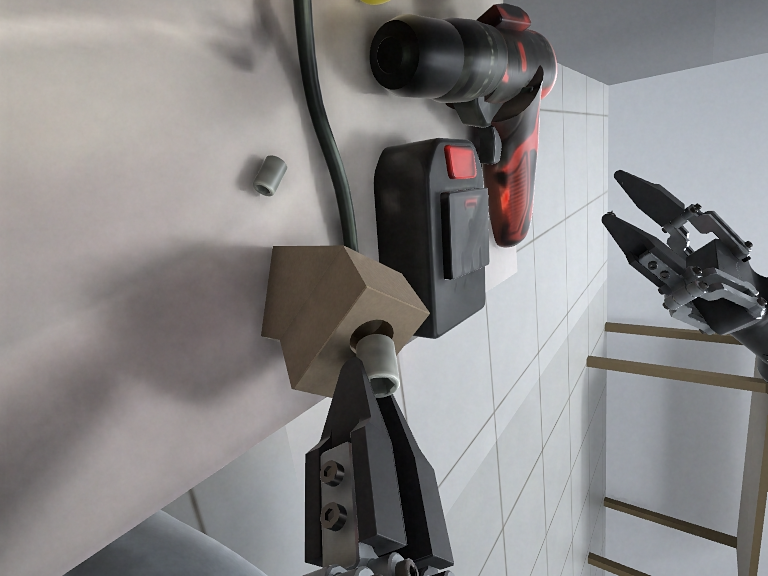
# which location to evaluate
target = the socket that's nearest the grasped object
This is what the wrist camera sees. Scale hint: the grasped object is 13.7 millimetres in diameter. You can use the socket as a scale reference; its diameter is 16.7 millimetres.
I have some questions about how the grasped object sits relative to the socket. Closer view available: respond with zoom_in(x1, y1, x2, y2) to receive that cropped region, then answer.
zoom_in(320, 280, 440, 400)
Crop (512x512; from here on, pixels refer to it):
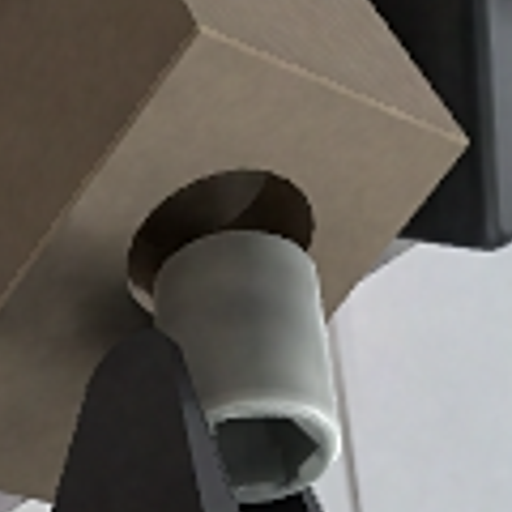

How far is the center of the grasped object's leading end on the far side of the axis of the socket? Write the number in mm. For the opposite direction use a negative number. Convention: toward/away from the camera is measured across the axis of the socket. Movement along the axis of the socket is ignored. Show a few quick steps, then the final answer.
Leading end at (235, 279), socket at (221, 248)
Gap along the axis ≈ 2.3 mm
Pushed straight in, it lands at (226, 261)
Its miss has a component of 14.3 px away from the camera
Scale that way ≈ 8.3 px/mm
Offset = 14.3 / 8.3 = 1.7 mm
So: +1.7

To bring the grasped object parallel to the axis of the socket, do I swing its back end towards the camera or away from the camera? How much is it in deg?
Towards, 2°

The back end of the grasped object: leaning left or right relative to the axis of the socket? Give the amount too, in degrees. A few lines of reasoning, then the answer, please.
Leading end at (235, 279)
10 mm back along its center line: (245, 375)
If it were straight, that would be at (276, 360)
The difference has a component of 34.5 px left
At about 12.54 px/mm, that's 34.5 / 12.54 = 2.8 mm
Its back end leans asin(2.8 / 10) = 16° that way, so its leading end points right
So: Left, 16°
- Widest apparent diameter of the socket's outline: 199 px
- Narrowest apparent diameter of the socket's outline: 140 px
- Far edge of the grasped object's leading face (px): (260, 326)
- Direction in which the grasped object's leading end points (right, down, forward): [-0.09, -0.67, 0.73]
